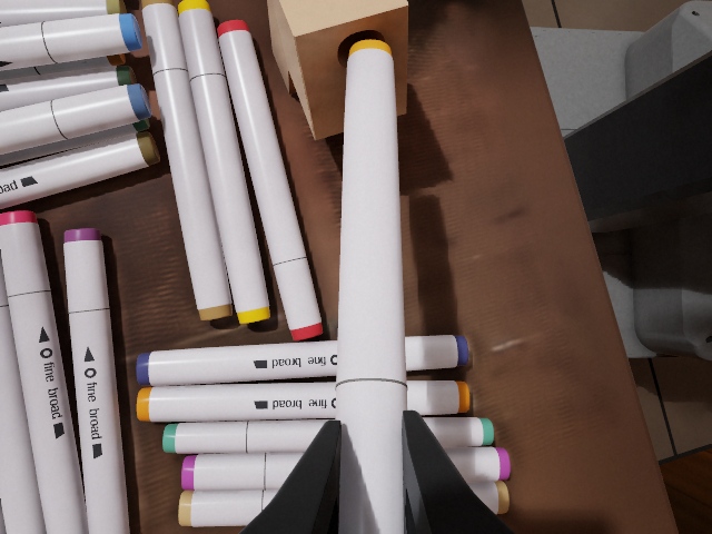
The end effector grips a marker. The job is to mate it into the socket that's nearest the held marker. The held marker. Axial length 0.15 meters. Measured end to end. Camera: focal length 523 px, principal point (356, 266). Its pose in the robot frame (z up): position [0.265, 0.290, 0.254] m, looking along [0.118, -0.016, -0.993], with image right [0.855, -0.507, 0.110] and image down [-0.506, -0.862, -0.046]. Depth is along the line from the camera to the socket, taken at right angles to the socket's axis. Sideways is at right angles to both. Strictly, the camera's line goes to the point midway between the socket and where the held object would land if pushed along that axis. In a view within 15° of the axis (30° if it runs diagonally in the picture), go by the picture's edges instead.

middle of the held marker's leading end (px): (370, 54)
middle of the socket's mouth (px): (361, 50)
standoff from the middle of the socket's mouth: 2.8 mm
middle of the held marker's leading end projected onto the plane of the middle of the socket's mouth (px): (367, 48)

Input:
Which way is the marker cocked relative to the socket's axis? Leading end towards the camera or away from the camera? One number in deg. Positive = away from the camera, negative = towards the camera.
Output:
8

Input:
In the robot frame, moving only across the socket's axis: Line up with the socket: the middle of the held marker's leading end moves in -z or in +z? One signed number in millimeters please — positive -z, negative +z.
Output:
-0.1

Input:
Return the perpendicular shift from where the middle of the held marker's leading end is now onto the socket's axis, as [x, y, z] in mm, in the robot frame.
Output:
[-2.2, 0.6, 0.1]

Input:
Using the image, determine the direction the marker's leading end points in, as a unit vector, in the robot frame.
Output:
[0.51, 0.73, -0.45]

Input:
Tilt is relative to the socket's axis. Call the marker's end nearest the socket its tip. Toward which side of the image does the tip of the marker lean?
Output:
Right

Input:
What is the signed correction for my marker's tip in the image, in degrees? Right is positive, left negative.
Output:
-17°
